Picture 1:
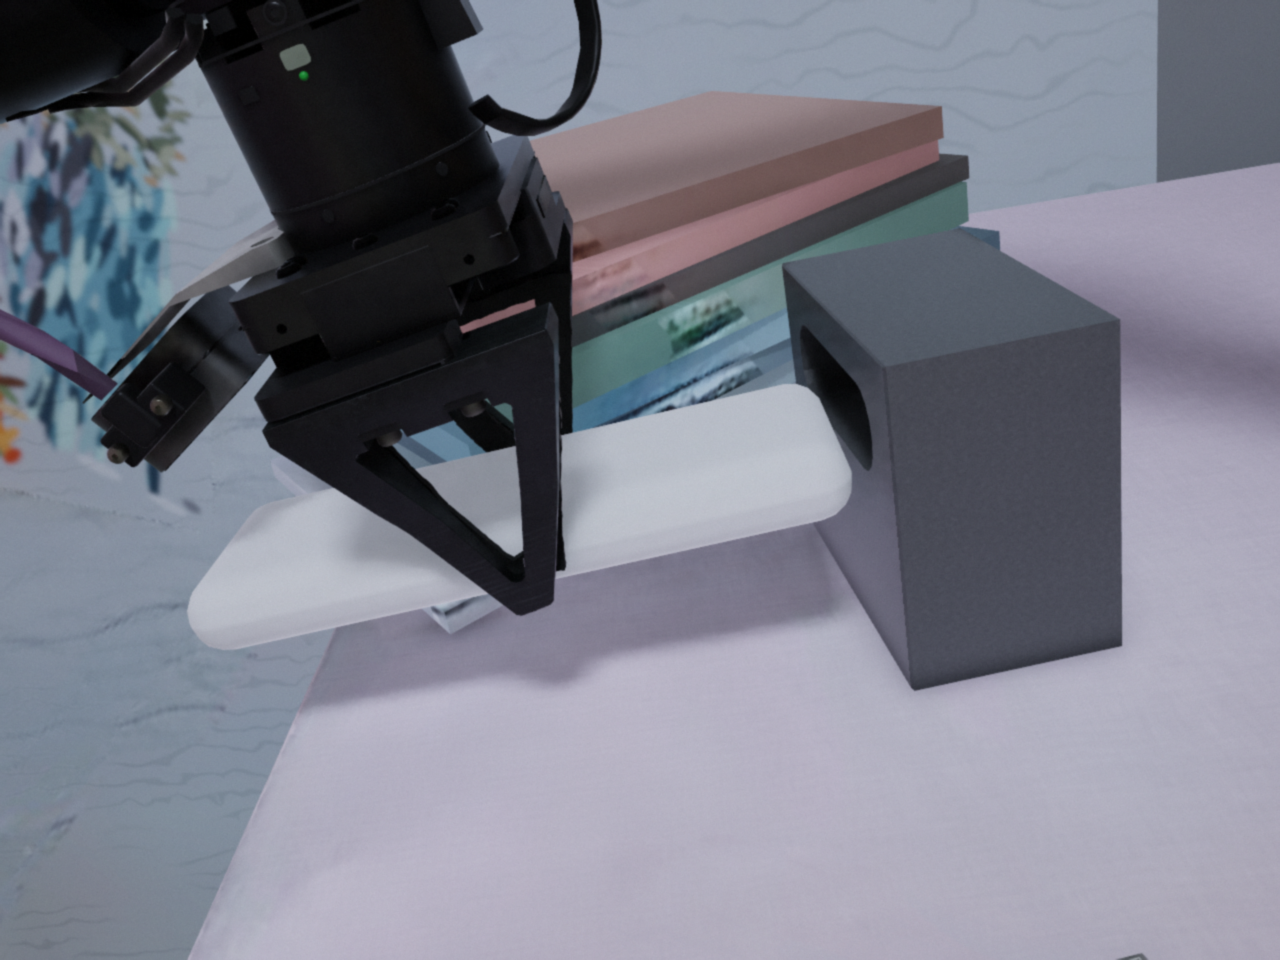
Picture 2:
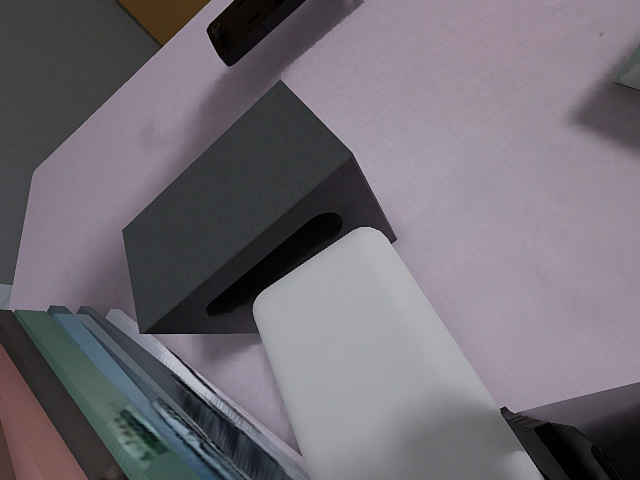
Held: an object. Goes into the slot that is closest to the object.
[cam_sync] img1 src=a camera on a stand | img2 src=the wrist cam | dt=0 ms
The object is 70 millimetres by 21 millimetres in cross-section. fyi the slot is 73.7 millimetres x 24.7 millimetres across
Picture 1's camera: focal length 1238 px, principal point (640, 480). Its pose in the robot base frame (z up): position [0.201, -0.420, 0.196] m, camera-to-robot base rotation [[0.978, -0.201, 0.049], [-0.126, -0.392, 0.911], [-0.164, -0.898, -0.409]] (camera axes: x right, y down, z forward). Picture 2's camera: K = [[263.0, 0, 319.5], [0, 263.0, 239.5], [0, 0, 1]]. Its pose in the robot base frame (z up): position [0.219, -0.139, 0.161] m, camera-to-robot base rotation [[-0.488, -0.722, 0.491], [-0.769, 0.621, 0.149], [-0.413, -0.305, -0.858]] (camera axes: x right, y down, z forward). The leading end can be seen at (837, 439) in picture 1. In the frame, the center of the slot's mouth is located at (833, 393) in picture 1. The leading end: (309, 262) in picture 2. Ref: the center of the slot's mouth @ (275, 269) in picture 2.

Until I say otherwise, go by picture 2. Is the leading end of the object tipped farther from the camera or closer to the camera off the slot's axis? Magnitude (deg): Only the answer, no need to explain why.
closer, 6 degrees

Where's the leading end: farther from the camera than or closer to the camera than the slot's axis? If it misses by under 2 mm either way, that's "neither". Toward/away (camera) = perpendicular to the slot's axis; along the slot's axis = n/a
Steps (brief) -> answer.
Picture 2: leading end at (309, 262), slot at (275, 269)
Picture 1: leading end at (837, 439), slot at (833, 393)
Let g be the gap along the axis, d the offset away from picture 2's camera, and s the offset to the right in picture 2
s ≈ 14.5 mm
In picture 2 it looks 4.3 mm out along the axis: 0.88 g + 0.48 d - 0.03 s = 4.3
In picture 1 it looks 12.7 mm across the axis (down is positive): 0.75 d + 0.66 s = 12.7
Solving: g = 3.1 mm, d = 4.2 mm
Answer: farther

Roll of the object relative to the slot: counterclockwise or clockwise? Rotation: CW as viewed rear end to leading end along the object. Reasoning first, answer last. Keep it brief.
Across its leading end, its midline runs from (261, 294) to (362, 226)
Matched to the slot, that would run from (259, 293) to (363, 227)
So it's rolled about 3° counterclockwise
Answer: counterclockwise
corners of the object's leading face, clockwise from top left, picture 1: (819, 389), (850, 458), (857, 497), (825, 423)
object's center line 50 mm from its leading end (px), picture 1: (660, 479)
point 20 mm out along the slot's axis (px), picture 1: (764, 407)
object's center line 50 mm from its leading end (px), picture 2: (363, 373)
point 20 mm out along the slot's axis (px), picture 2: (295, 307)
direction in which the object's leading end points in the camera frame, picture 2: [-0.43, -0.81, 0.41]
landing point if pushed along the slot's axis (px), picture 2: (305, 256)
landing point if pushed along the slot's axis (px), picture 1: (848, 437)
